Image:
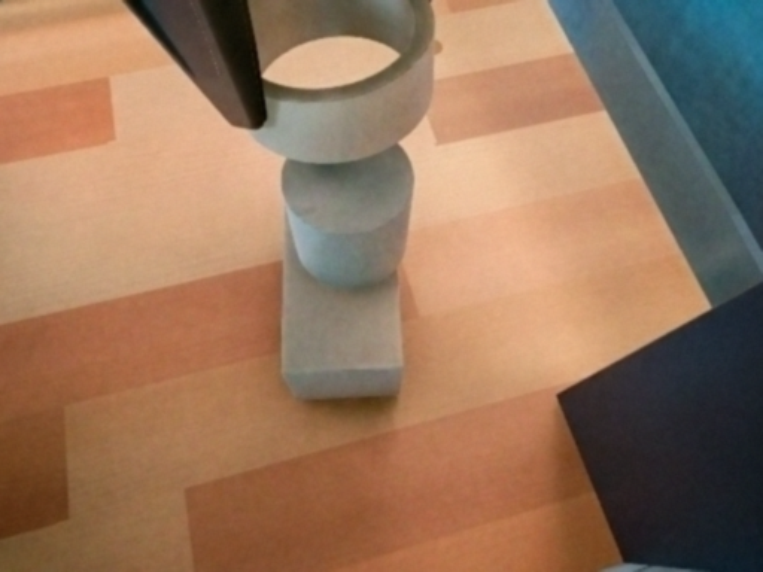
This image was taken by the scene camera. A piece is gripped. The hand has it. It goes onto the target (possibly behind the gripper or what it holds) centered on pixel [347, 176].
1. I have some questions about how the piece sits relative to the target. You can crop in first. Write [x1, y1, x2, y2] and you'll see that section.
[130, 0, 500, 370]
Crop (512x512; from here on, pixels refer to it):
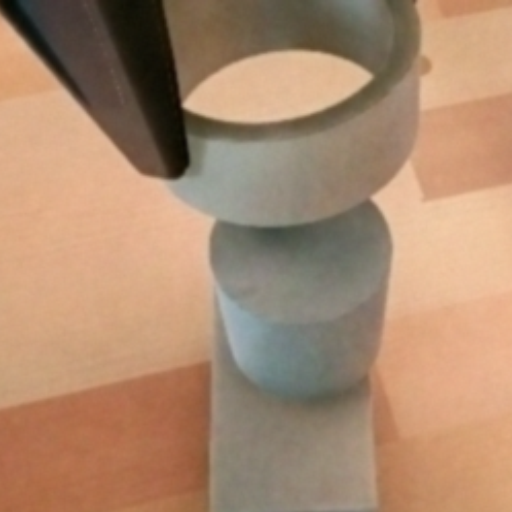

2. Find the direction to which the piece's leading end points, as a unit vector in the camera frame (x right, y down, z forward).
[0.06, 0.49, 0.87]

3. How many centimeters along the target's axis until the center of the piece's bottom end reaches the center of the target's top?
1.20 cm

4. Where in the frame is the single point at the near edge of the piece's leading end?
(289, 227)

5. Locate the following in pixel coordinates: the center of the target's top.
(300, 244)

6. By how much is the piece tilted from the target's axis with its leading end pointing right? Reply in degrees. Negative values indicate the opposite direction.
+4

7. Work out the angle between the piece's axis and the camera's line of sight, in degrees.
49°

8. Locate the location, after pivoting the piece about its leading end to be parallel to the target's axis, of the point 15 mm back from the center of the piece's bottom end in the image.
(277, 41)

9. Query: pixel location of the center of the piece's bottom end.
(283, 124)

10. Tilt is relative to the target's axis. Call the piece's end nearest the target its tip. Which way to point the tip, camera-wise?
Away from the camera.

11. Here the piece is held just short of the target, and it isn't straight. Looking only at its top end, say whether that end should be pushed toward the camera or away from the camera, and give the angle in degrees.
Toward the camera, 6°

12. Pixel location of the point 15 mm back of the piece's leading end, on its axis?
(268, 33)

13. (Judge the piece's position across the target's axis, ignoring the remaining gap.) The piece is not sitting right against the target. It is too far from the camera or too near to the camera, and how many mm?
Too far from the camera, by 13.0 mm.

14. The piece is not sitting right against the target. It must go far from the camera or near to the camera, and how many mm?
Near to the camera, by 13.0 mm.
